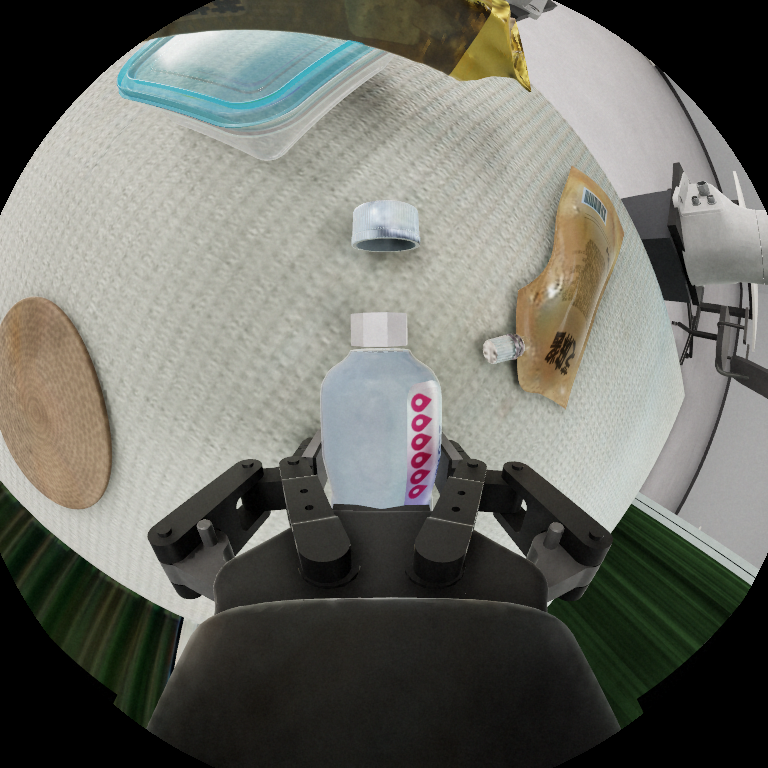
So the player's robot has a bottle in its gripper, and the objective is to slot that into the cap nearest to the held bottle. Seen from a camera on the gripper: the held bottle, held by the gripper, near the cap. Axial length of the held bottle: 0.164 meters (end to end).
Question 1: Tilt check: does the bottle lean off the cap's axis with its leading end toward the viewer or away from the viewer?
away

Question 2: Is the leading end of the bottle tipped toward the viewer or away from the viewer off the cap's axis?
away

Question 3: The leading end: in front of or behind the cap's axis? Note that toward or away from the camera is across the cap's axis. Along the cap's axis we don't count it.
in front

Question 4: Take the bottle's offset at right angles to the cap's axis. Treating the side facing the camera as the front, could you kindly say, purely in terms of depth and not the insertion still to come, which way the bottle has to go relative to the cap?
Toward the back

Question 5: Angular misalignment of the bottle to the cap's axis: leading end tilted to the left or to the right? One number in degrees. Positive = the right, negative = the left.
0

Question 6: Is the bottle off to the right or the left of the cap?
It's off to the left.

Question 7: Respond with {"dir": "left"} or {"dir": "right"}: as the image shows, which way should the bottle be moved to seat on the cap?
{"dir": "right"}
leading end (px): (379, 313)
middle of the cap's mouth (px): (385, 245)
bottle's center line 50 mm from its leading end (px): (380, 423)
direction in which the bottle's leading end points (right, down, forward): [0.00, -0.98, -0.20]
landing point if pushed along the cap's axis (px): (379, 243)
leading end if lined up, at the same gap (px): (386, 313)
